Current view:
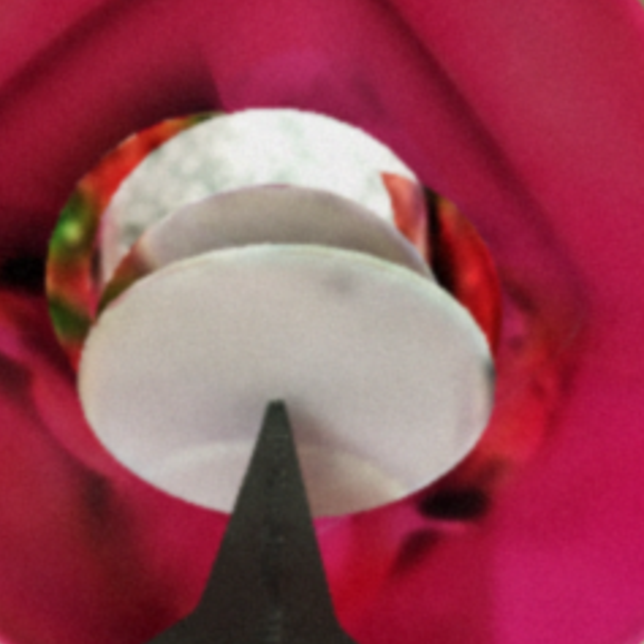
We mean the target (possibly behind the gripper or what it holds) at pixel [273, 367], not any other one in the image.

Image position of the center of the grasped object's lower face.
(286,402)

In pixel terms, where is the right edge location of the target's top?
(451,322)

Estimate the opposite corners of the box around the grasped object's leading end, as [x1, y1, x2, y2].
[81, 241, 492, 507]

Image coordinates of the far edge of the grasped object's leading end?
(324,506)

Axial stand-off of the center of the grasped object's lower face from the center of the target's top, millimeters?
12.2 mm

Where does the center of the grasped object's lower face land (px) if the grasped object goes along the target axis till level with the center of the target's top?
(276,363)

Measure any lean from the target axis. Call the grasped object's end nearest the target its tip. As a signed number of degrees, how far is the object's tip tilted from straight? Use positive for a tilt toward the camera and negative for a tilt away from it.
+21°

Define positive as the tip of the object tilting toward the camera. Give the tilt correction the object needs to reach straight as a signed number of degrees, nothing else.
-21

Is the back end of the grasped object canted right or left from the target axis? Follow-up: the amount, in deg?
11 deg left

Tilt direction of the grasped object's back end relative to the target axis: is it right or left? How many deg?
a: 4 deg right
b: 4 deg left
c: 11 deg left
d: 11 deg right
c
